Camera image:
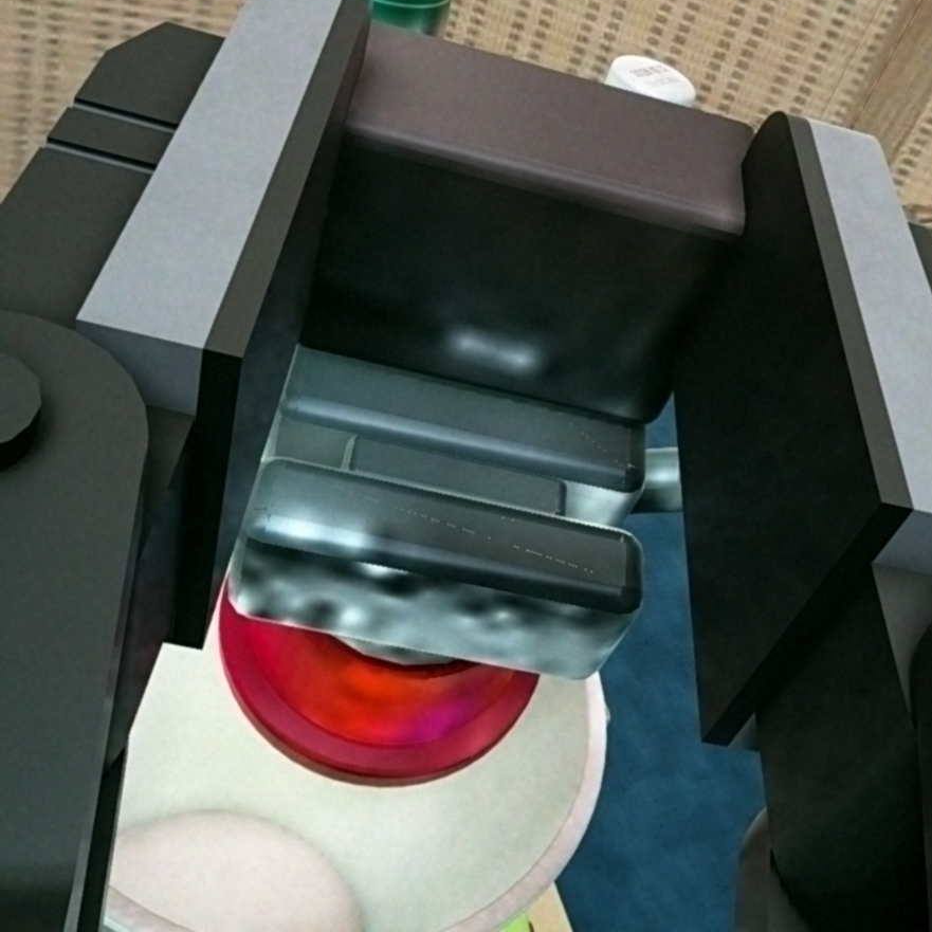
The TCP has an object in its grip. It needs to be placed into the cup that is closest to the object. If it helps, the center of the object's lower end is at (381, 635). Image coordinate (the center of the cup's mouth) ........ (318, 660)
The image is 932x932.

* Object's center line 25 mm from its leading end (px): (421, 524)
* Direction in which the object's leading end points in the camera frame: [-0.26, 0.61, 0.75]
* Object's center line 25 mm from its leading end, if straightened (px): (437, 487)
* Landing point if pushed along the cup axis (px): (368, 671)

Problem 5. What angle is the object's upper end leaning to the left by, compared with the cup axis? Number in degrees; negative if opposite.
1

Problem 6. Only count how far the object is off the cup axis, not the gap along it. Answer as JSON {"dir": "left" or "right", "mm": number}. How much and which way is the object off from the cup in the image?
{"dir": "right", "mm": 6}

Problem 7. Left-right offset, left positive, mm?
-6 mm

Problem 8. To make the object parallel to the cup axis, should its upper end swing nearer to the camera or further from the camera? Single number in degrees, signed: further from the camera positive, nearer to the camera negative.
12

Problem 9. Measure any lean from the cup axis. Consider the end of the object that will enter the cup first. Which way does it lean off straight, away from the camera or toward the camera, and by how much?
Away from the camera, 12°
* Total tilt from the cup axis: 12 degrees
